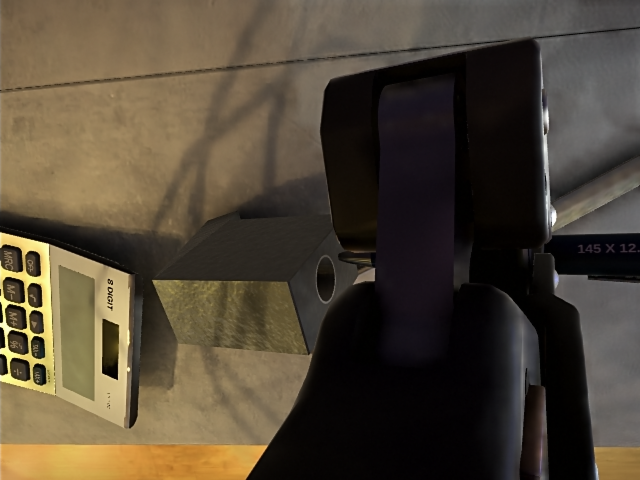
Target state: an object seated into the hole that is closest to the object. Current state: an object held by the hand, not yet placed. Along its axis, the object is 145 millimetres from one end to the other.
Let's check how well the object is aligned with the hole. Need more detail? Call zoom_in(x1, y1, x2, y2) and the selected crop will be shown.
zoom_in(260, 160, 420, 320)
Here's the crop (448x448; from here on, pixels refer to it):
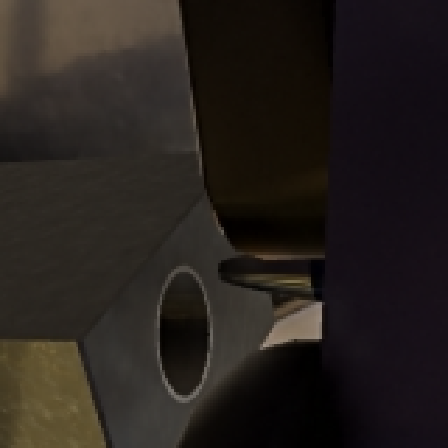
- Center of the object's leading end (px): (223, 271)
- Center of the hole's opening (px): (185, 333)
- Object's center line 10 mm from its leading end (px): (292, 270)
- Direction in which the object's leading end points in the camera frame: [-0.89, 0.03, 0.45]
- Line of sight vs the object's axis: 65°
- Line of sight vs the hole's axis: 65°
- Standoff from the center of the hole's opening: 4.5 mm
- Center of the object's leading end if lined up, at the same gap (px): (215, 334)
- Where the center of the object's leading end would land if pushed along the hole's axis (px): (192, 271)

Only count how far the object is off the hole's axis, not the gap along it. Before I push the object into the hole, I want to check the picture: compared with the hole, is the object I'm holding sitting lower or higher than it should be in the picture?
higher

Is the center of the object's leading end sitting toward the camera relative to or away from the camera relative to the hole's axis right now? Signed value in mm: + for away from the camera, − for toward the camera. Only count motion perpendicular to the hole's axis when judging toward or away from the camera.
+2.5

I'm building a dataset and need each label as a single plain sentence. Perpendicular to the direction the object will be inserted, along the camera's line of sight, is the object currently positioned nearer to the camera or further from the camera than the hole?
It is positioned further from the camera.
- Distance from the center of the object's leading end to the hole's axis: 8.7 mm
